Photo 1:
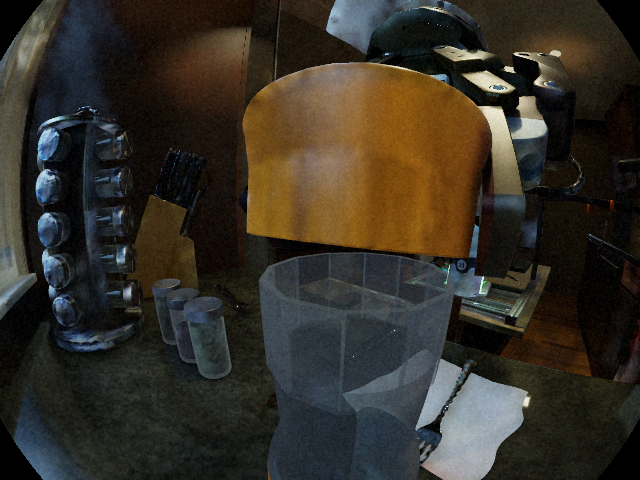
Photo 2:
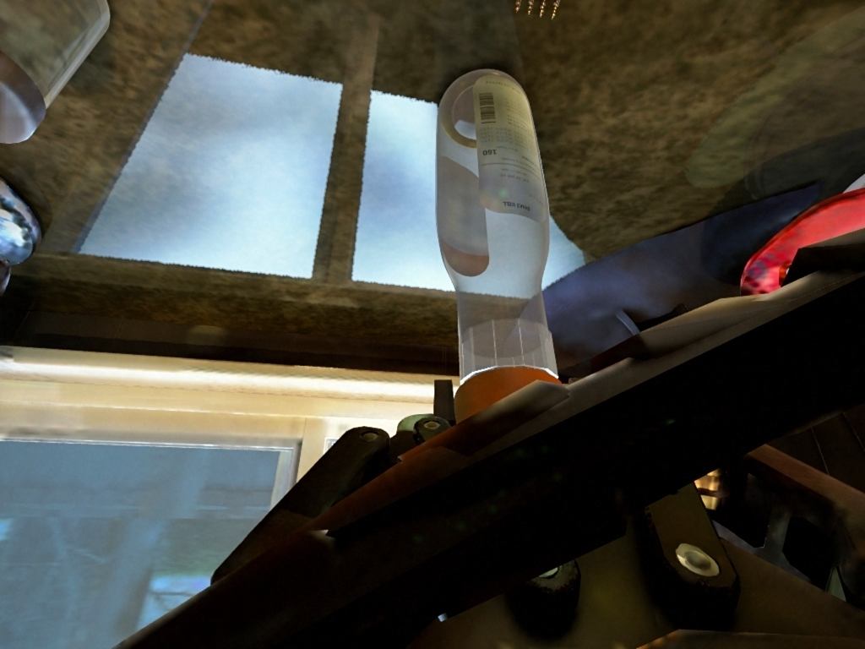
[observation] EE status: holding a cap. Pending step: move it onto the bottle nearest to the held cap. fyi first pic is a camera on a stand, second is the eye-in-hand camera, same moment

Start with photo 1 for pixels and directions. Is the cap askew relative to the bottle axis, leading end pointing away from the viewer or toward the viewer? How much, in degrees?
Toward, 9°

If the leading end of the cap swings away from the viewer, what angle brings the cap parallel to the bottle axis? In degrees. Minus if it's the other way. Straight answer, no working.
9

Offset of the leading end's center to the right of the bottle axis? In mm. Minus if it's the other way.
-0.3

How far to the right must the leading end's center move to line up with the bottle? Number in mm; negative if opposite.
0.3

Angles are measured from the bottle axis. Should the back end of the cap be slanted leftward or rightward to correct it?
It should be slanted leftward.

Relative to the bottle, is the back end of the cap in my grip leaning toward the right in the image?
Yes
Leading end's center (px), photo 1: x=357, y=246
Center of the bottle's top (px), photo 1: x=358, y=272
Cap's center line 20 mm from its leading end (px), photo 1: x=365, y=153
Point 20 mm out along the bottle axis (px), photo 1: x=359, y=175
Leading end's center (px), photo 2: x=508, y=396
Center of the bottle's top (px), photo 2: x=507, y=383
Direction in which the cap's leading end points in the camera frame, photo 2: [0.00, -0.78, 0.63]
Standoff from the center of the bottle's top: 5.6 mm
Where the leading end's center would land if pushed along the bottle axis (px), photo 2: x=507, y=383
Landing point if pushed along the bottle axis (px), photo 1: x=356, y=272
